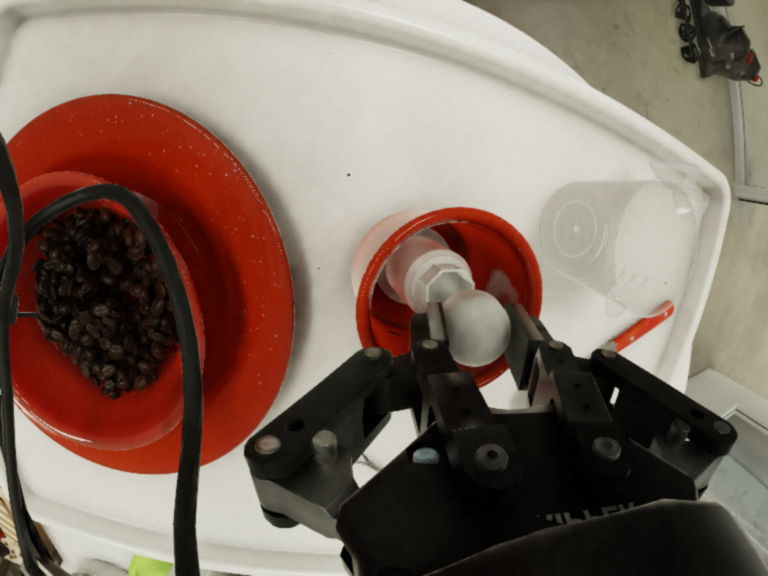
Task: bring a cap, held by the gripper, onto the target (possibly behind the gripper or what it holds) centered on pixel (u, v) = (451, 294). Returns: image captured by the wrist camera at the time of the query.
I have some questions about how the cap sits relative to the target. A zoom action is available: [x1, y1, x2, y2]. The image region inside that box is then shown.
[380, 240, 510, 370]
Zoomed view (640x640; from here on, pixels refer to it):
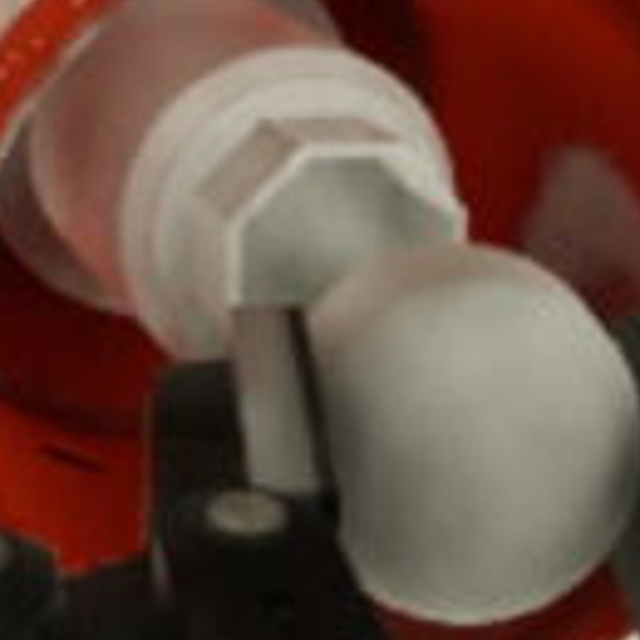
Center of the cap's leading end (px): [448, 420]
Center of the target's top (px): [350, 268]
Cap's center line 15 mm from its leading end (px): [479, 458]
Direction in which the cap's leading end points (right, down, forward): [0.05, -0.11, 0.99]
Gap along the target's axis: 17.5 mm
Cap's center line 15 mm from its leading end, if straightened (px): [518, 482]
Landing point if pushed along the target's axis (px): [378, 357]
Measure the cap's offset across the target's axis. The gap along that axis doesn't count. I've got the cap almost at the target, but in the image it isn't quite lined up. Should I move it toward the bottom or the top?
top
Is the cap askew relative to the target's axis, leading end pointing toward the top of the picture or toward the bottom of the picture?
Down
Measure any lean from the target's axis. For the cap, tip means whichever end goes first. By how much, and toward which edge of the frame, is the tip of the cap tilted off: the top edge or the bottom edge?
9° toward the bottom edge
